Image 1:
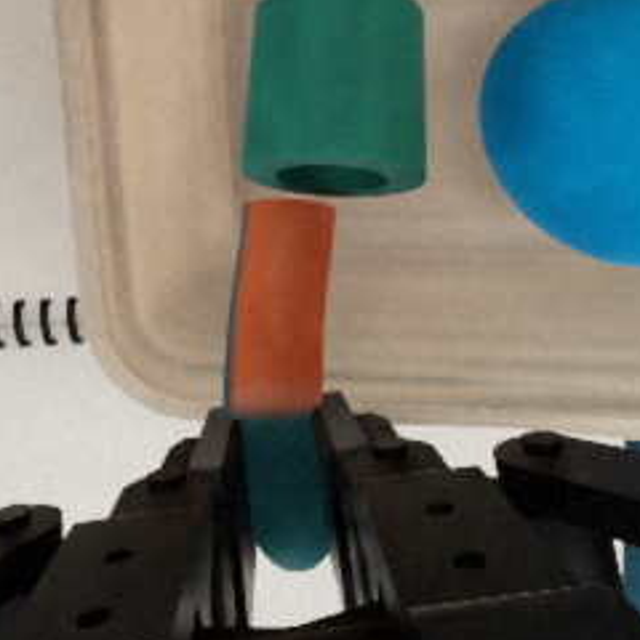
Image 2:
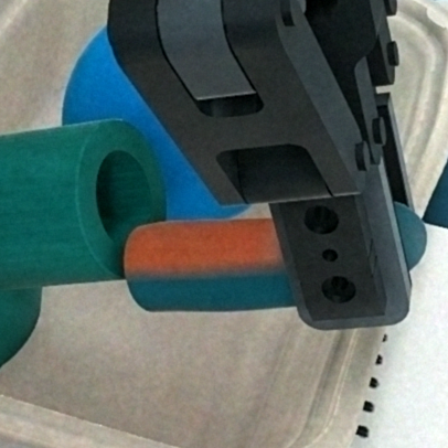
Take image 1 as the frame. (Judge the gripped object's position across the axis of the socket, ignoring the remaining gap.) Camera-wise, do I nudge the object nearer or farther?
nearer

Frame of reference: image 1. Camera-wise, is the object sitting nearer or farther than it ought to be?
farther

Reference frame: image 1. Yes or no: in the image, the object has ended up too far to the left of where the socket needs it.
Yes
